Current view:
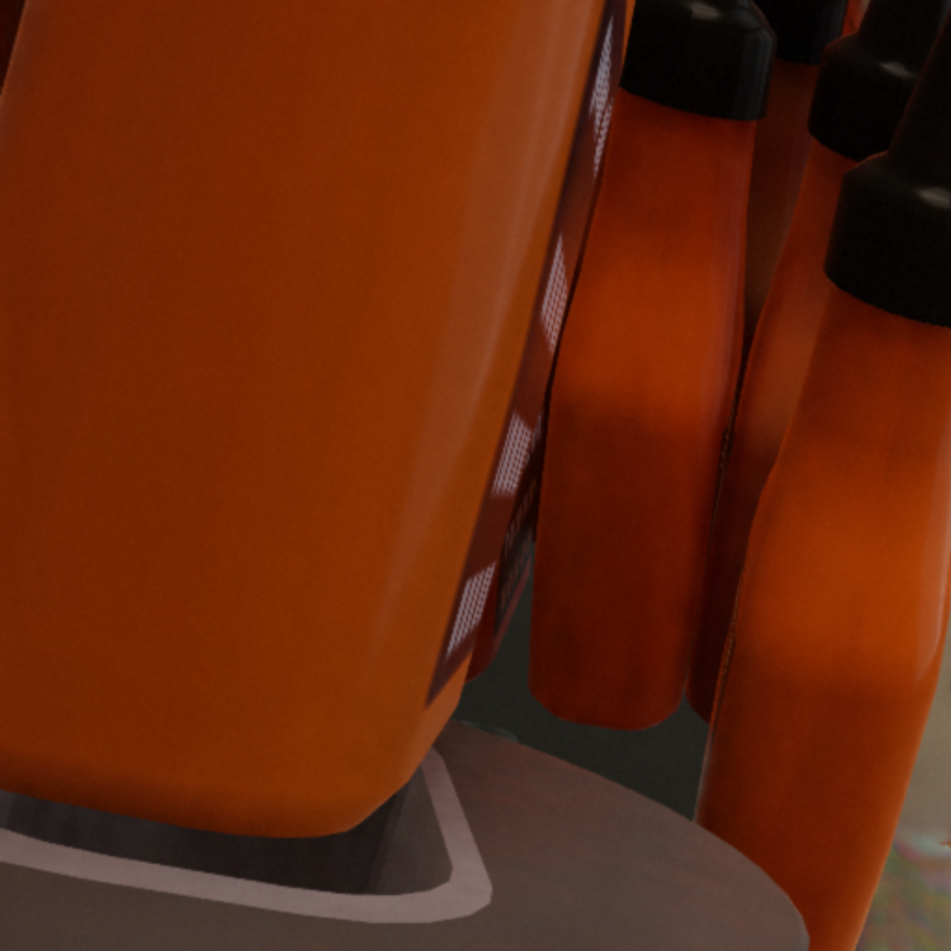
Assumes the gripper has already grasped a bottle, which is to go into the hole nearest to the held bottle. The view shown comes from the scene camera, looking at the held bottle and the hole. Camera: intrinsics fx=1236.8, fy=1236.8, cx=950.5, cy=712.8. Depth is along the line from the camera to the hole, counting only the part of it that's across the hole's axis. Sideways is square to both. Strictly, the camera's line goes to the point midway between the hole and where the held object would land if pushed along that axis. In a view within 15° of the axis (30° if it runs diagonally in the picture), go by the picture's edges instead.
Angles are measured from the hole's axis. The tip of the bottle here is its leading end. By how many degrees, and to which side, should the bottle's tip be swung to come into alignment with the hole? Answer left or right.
3 degrees, left

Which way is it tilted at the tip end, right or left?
right

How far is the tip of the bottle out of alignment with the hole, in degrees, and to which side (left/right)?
3 degrees, right

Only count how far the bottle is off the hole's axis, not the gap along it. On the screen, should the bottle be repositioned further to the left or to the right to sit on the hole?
It should be repositioned further to the right.
